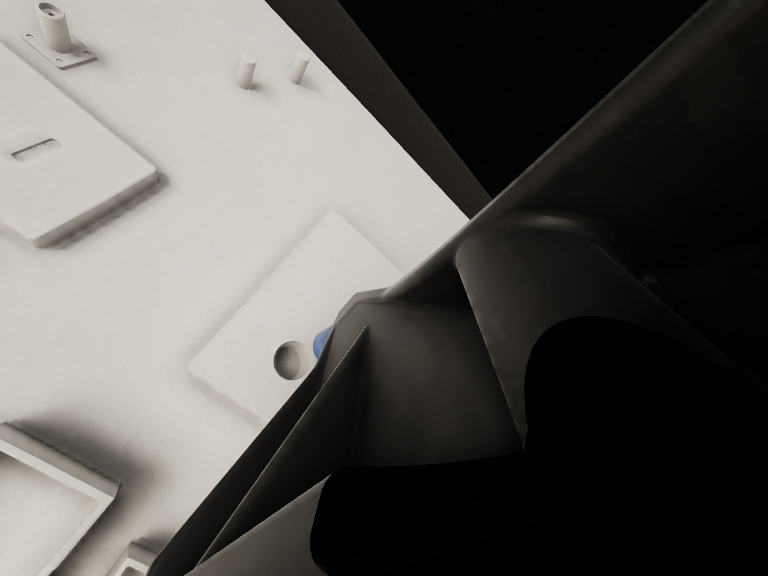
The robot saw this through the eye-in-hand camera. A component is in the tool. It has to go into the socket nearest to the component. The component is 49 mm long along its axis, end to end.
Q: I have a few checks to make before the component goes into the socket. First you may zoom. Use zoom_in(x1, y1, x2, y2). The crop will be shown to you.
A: zoom_in(220, 280, 350, 410)
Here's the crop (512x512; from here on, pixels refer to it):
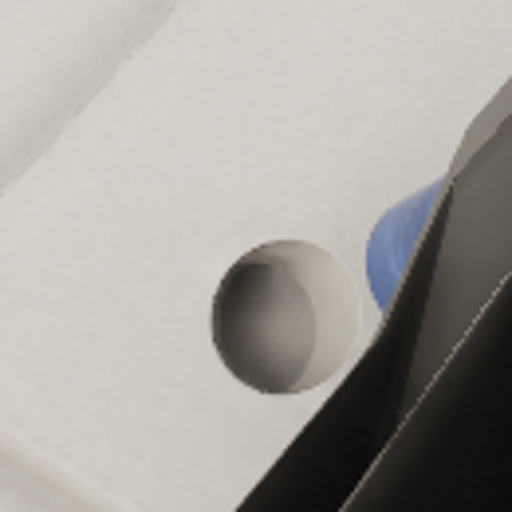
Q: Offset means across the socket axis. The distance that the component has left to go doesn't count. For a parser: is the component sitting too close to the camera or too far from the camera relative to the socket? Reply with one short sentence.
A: It is too far from the camera.
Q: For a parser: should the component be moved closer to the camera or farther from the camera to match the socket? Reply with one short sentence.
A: It should be moved closer to the camera.
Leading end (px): (431, 268)
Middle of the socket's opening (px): (288, 315)
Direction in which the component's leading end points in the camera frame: [-0.54, 0.33, 0.77]
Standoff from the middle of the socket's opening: 14 mm
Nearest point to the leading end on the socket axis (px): (331, 297)
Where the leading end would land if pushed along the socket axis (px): (383, 287)
